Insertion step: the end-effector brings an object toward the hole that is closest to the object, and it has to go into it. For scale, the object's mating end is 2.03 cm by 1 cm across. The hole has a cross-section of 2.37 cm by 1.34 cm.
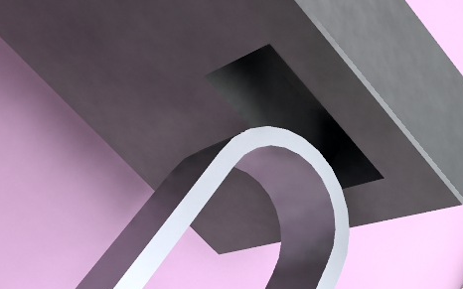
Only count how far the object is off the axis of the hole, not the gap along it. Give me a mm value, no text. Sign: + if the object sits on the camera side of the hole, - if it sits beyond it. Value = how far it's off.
3
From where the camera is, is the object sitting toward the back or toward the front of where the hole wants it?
front
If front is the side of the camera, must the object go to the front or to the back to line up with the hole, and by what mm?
To the back, 3 mm.
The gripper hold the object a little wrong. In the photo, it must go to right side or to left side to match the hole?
Left side
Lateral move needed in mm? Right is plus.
-2 mm
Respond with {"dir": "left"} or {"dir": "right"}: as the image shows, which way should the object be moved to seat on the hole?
{"dir": "left"}
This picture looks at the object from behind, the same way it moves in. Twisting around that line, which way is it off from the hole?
Counterclockwise.
